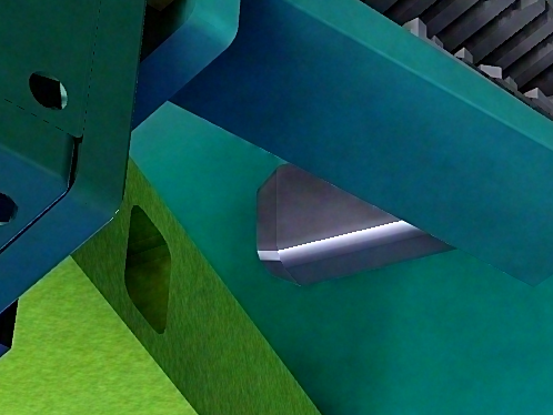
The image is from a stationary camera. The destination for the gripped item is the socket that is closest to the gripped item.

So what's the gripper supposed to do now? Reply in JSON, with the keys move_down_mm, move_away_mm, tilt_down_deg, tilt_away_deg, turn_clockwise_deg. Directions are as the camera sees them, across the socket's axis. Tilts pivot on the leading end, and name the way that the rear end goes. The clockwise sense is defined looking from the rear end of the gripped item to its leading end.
{"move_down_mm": -0.1, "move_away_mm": 3.7, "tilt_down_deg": -3, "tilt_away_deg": 0, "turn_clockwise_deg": 10}
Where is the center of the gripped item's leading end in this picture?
(267, 231)
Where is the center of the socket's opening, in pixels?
(148, 269)
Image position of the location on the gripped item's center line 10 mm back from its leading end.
(327, 216)
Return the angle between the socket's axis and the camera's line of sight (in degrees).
66.8°
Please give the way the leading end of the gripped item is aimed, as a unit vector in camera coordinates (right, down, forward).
[-0.93, 0.21, 0.32]
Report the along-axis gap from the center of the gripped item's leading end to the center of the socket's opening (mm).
22.0 mm
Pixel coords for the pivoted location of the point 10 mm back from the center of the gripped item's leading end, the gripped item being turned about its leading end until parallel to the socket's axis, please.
(326, 212)
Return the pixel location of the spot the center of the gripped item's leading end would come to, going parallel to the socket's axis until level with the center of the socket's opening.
(139, 272)
